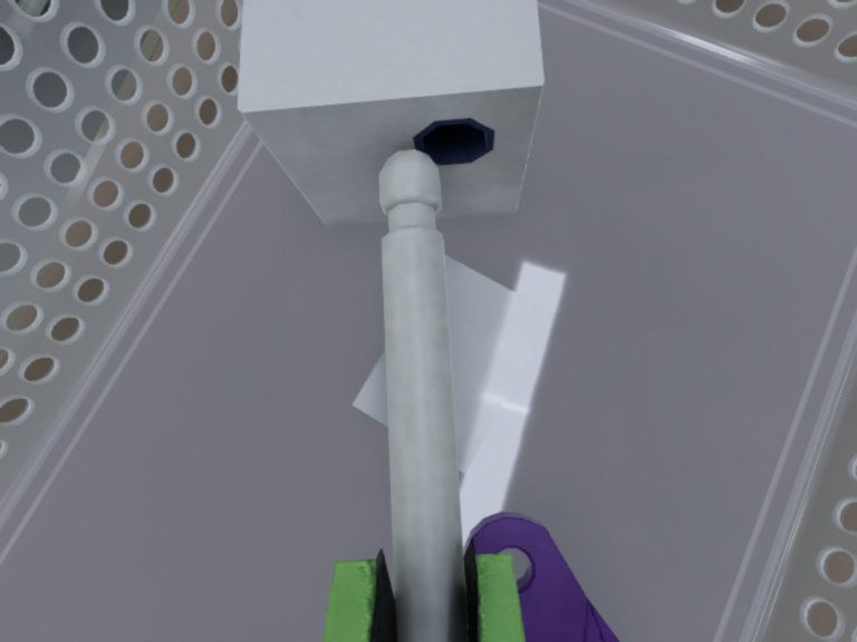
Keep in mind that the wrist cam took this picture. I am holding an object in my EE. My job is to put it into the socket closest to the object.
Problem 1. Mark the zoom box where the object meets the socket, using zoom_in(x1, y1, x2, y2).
zoom_in(210, 60, 540, 390)
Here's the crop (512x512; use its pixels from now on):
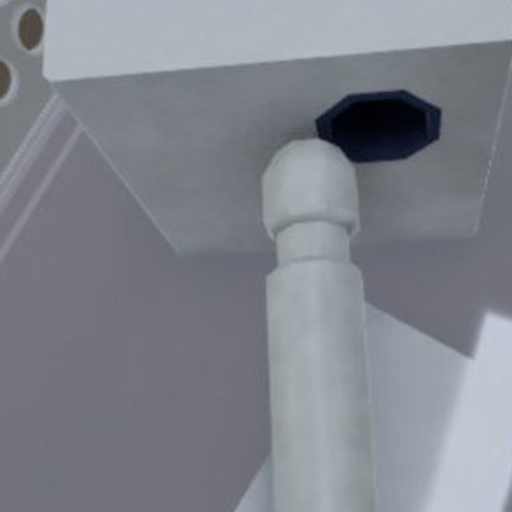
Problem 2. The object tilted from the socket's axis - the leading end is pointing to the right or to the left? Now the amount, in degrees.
Left, 1°
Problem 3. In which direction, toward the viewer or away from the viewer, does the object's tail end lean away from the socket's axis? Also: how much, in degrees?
Away, 1°
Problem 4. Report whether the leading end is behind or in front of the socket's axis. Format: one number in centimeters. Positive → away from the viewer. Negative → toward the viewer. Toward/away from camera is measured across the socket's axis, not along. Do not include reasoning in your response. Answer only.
-0.32
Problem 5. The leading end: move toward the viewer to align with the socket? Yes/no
No
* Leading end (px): (309, 154)
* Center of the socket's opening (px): (378, 129)
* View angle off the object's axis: 61°
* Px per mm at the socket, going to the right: 7.2
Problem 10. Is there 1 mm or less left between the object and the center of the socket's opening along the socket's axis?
No
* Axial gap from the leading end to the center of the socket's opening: 0.52 cm
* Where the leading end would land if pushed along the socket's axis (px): (308, 119)
